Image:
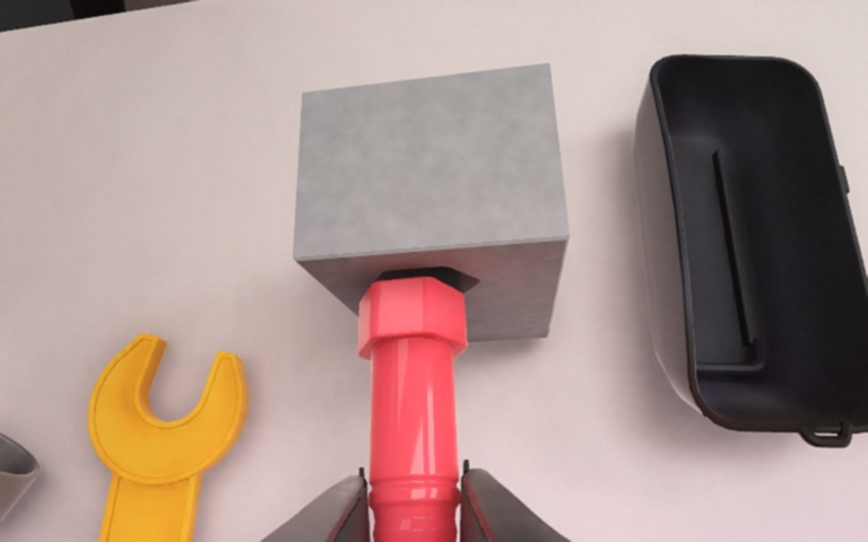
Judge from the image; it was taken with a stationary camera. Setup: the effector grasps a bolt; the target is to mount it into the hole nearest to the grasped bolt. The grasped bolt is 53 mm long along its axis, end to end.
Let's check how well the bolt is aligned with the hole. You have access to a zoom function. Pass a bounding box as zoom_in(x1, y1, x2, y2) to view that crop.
zoom_in(160, 72, 630, 542)
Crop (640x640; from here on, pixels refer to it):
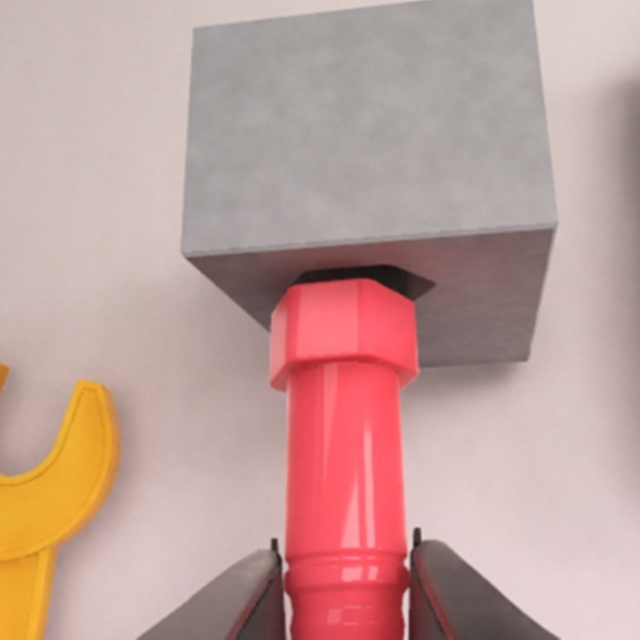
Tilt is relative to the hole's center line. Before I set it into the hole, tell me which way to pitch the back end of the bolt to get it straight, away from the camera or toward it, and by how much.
Away from the camera by 9°
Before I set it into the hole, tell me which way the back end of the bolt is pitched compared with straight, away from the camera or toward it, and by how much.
Toward the camera by 9°
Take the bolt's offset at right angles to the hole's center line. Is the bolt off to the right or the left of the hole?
It's off to the left.
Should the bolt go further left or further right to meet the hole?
right
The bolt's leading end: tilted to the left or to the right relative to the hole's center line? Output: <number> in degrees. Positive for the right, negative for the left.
0
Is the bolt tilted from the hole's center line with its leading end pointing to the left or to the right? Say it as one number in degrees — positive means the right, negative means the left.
0
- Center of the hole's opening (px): (359,289)
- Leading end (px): (342,308)
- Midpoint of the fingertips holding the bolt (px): (346,588)
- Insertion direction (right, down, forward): [-0.03, -0.95, 0.32]
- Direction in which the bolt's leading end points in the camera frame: [-0.03, -0.89, 0.46]
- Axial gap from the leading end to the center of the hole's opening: 3.4 mm
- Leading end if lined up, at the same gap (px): (359,311)
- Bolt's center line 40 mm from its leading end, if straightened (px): (346,612)
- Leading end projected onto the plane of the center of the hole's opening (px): (341,286)
